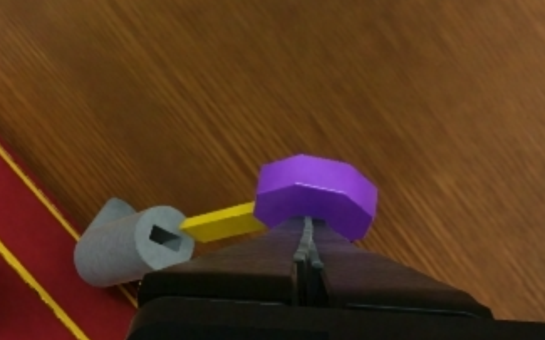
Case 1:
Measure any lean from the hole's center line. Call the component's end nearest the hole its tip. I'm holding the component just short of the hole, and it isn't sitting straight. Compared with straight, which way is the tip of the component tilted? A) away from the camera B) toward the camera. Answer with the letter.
B
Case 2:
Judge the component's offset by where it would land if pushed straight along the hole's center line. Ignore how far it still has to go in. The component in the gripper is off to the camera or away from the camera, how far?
Away from the camera, 5.5 mm.
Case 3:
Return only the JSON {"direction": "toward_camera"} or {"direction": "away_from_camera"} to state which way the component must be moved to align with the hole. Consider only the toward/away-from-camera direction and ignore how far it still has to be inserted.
{"direction": "toward_camera"}
